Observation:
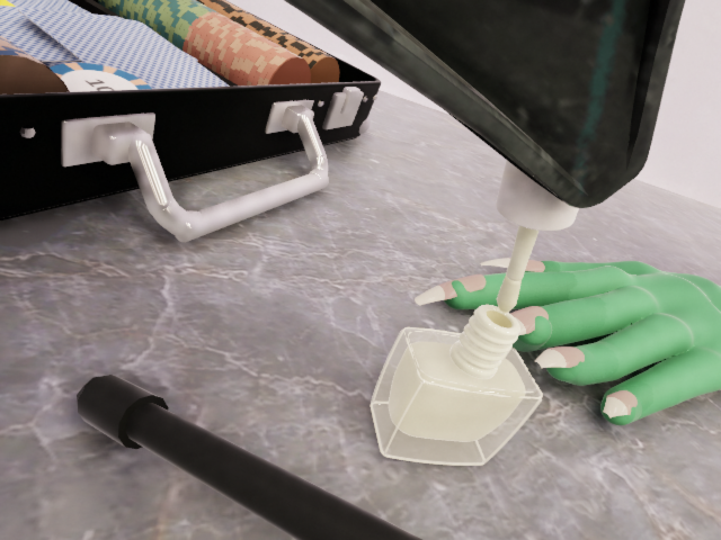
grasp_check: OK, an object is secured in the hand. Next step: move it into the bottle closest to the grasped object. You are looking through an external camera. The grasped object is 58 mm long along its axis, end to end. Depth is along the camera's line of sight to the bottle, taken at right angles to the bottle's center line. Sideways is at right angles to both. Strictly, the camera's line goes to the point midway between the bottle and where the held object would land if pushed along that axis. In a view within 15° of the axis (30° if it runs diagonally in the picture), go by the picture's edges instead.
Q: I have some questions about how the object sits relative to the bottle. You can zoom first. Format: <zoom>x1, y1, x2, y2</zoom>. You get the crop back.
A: <zoom>440, 170, 620, 350</zoom>
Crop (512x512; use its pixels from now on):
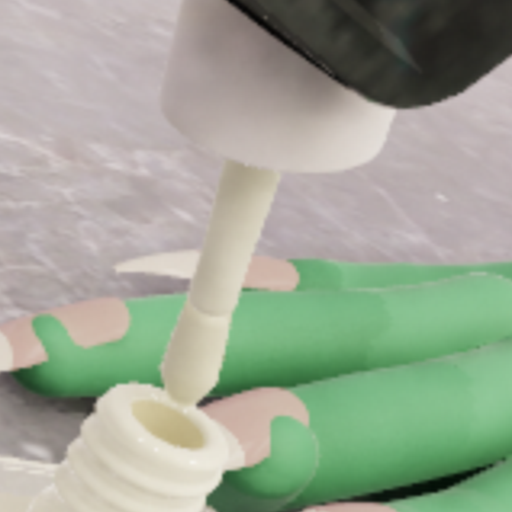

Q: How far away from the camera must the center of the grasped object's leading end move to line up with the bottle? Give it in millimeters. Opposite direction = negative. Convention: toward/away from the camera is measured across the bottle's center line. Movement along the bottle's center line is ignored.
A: -0.4

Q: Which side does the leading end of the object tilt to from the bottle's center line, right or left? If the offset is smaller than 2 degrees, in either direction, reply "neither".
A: right

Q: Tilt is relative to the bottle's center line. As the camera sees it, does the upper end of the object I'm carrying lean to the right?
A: No

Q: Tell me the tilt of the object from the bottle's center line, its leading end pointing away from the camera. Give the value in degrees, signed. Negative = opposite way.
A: 12

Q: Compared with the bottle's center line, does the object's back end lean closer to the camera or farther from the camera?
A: closer
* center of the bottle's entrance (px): (169,422)
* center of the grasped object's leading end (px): (180,398)
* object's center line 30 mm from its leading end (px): (279,79)
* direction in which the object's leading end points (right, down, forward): [-0.04, 0.80, 0.60]
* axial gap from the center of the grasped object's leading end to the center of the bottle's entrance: 2.3 mm
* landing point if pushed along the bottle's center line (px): (167,418)
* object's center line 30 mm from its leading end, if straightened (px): (392,92)
